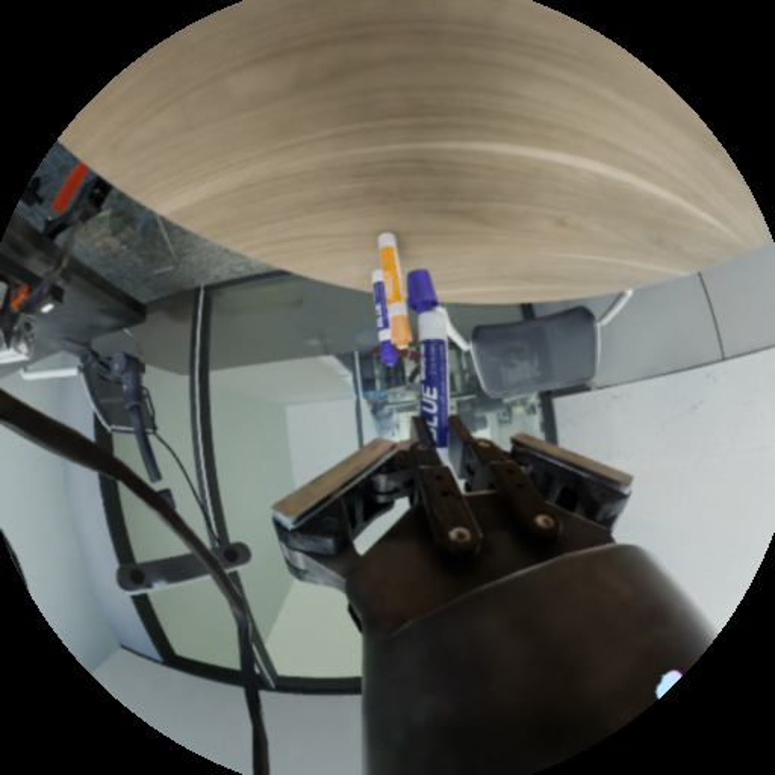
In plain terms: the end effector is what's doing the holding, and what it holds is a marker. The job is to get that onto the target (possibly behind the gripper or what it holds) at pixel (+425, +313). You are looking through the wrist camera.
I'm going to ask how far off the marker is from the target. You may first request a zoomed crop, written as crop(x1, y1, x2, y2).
crop(340, 280, 500, 440)
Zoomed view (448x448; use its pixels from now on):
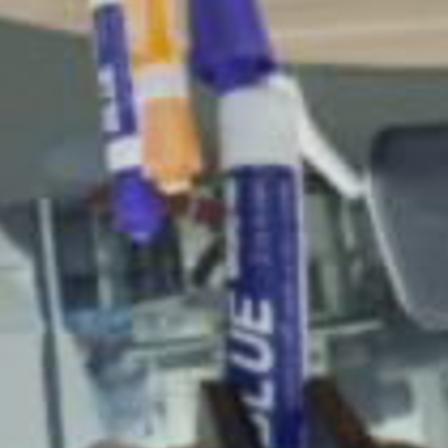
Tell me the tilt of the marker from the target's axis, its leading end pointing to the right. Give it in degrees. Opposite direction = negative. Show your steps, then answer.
Leading end at [257, 100]
50 mm back along its center line: [264, 323]
If it were straight, that would be at [293, 321]
The difference has a component of 28.8 px to the left
At about 4.74 px/mm, that's 28.8 / 4.74 = 6.1 mm
Its tail end leans asin(6.1 / 50) = 7° that way, so its leading end points to the right
Answer: 7
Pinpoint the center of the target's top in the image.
[238, 94]
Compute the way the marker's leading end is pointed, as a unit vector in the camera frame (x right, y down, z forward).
[0.00, -0.99, 0.13]
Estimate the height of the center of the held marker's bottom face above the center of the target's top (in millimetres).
2.2 mm
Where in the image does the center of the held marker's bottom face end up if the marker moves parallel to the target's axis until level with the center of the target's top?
[256, 91]
